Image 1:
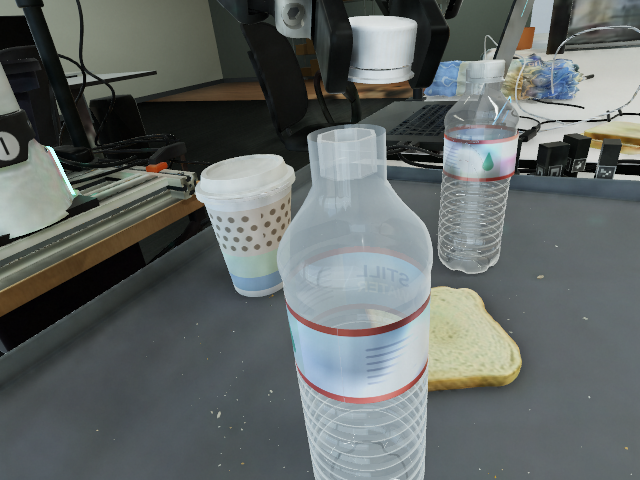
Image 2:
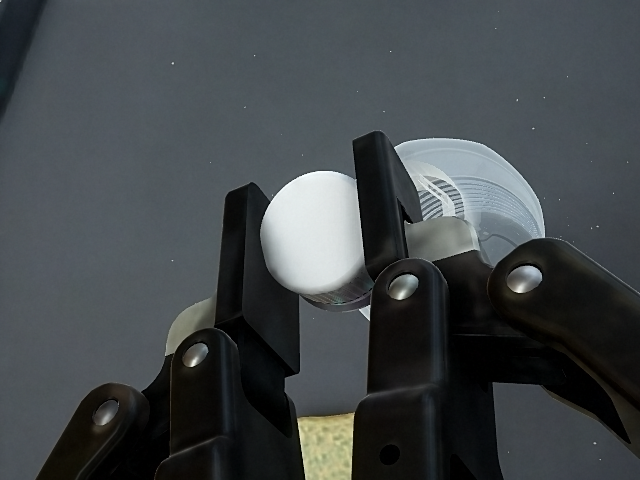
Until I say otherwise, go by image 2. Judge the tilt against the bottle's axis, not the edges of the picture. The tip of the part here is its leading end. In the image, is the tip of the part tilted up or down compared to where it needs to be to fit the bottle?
down
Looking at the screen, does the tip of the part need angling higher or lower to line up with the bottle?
Higher
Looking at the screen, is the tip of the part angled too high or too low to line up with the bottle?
Too low
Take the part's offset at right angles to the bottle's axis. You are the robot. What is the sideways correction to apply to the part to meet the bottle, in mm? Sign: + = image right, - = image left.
+10 mm
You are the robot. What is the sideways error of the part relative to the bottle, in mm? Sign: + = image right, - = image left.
-10 mm
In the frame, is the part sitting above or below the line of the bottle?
Below
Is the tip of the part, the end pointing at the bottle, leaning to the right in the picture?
Yes
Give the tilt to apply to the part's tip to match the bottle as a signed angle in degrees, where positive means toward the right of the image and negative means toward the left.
-6°
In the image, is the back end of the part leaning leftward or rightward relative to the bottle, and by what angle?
Leftward, 6°
